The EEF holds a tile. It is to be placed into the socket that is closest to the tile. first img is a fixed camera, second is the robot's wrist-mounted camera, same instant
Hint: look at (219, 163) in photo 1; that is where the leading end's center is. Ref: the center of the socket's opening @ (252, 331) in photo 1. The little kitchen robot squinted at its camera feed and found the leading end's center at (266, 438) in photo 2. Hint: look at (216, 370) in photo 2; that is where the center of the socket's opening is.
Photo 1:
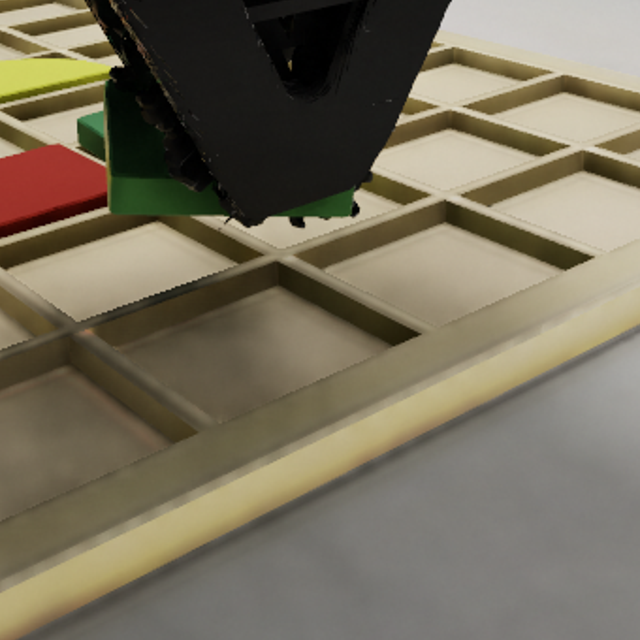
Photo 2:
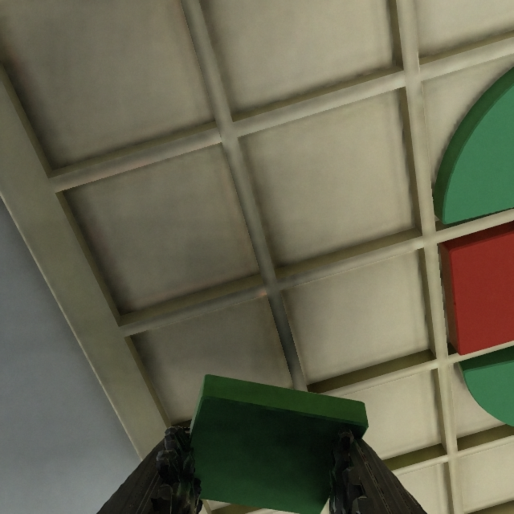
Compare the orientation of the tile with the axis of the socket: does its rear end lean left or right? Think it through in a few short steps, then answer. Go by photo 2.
Leading end at (266, 438)
10 mm back along its center line: (266, 492)
If it were straight, that would be at (275, 487)
The difference has a component of 10.1 px left
At about 6.55 px/mm, that's 10.1 / 6.55 = 1.5 mm
Its rear end leans asin(1.5 / 10) = 9° that way, so its leading end points right
Answer: left
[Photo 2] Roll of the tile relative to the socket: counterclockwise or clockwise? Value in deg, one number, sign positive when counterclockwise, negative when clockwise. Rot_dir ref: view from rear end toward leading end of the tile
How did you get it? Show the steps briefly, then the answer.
Across its leading end, its midline runs from (190, 425) to (339, 450)
Matched to the socket, that would run from (192, 448) to (342, 426)
So it's rolled about 28° clockwise
Answer: -28
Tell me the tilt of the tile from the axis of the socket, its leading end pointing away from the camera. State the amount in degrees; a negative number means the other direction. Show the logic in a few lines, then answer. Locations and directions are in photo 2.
If it were straight, the tile would be seen about 47° from end-on
It's seen about 53° from end-on
Its rear end leans 53 - 47 = 6° away from the camera, so its leading end points towards the camera
Answer: -6
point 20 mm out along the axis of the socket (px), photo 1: (241, 168)
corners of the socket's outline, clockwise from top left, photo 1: (86, 329), (277, 259), (423, 334), (219, 426)
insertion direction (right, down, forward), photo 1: [0.04, 0.95, 0.31]
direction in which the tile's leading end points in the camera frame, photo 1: [-0.11, 0.91, 0.39]
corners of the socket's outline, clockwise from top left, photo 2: (121, 336), (267, 293), (299, 400), (171, 438)
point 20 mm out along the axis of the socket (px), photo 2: (224, 450)
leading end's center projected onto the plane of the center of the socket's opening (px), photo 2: (252, 367)
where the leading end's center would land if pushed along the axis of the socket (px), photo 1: (230, 306)
